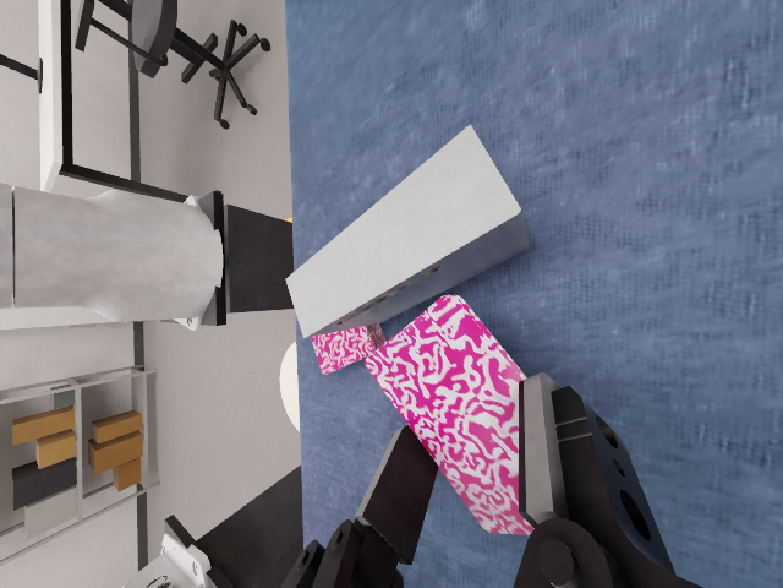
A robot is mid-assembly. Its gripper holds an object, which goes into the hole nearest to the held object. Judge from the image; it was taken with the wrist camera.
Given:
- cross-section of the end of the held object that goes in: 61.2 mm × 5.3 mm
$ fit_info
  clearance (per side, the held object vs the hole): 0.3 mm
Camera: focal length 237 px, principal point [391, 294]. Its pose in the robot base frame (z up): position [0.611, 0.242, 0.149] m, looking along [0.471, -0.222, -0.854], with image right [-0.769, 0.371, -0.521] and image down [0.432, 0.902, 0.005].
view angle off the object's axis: 90°
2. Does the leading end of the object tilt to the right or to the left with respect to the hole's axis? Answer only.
left
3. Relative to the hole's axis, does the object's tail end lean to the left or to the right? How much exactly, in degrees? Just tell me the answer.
right, 17°
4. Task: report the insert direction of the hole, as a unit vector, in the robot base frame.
[0.00, -1.00, 0.00]
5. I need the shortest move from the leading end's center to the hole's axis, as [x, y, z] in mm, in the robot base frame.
[5.5, 0.0, -5.5]
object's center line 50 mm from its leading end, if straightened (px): [452, 461]
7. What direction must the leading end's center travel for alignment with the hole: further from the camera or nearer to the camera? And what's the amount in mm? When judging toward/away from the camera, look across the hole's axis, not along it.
Can't tell exactly from this view: probably between 5.0 mm further and 16.0 mm further. I'd look again from closer, or from another side.
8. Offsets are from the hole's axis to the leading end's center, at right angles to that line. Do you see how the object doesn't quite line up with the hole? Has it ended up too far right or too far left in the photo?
It's ended up too far right.
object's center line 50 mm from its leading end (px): [483, 436]
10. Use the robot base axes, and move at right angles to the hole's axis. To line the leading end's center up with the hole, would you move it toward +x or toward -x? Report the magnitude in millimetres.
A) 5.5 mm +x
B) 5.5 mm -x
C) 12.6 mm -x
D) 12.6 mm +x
A
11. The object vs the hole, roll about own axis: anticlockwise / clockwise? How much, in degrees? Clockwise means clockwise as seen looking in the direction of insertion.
anticlockwise, 11°
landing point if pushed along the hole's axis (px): [385, 294]
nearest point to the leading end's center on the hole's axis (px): [396, 333]
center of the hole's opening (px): [382, 299]
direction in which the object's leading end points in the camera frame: [-0.62, -0.77, 0.14]
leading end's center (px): [399, 330]
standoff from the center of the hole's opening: 16.2 mm
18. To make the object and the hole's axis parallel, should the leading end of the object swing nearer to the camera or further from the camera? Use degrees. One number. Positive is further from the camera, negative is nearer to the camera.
4
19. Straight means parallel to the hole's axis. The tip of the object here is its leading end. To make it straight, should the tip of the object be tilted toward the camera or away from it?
The tip should be tilted 4° away from the camera.
